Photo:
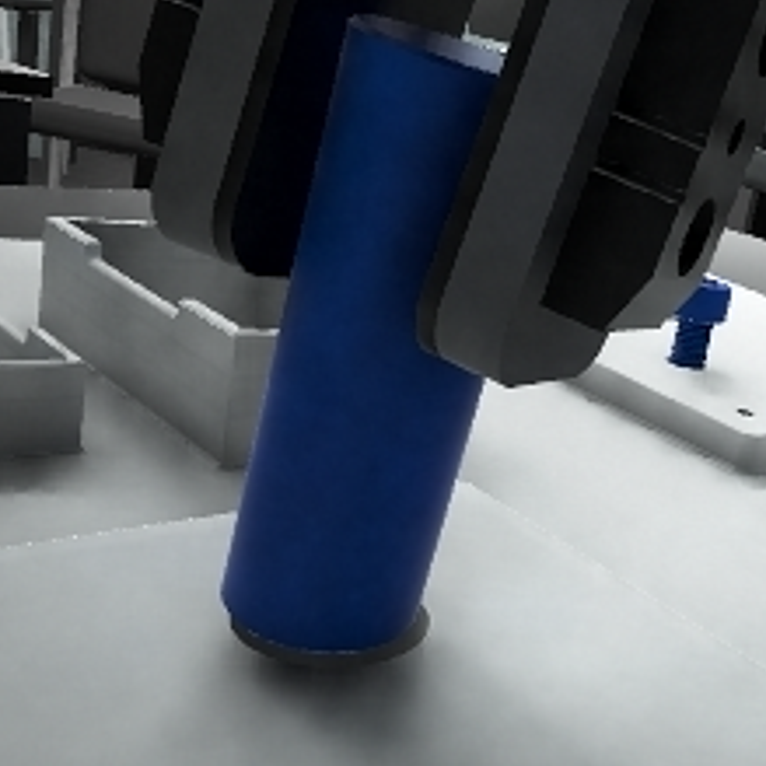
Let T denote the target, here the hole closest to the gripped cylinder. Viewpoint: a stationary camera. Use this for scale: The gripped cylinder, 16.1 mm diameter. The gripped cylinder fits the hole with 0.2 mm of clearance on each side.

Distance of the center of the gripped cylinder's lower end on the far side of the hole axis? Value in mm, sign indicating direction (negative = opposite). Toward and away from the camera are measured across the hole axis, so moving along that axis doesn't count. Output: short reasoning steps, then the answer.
Leading end at (322, 600), hole at (333, 616)
Gap along the axis ≈ 3.4 mm
Pushed straight in, it lands at (317, 634)
Its miss has a component of 19.5 px to the near side
Scale that way ≈ 5.67 px/mm
Offset = 19.5 / 5.67 = 3.4 mm
Final answer: -3.4

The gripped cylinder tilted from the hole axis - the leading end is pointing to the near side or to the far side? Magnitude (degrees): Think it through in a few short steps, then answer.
If it were straight, the gripped cylinder would be seen about 61° from end-on
It's seen about 56° from end-on
Its upper end leans 61 - 56 = 5° to the near side, so its leading end points to the far side
Final answer: 5 degrees to the far side

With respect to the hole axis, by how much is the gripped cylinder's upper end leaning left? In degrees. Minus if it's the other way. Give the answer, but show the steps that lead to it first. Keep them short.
Leading end at (322, 600)
30 mm back along its center line: (403, 287)
If it were straight, that would be at (369, 272)
The difference has a component of 35.7 px right
At about 13.39 px/mm, that's 35.7 / 13.39 = 2.7 mm
Its upper end leans asin(2.7 / 30) = 5° that way, so its leading end points left
Final answer: -5

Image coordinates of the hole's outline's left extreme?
(230, 611)

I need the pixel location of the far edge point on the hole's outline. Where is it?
(339, 573)

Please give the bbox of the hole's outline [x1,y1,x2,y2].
[230, 573, 428, 665]

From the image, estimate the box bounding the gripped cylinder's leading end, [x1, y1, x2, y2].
[219, 551, 416, 657]
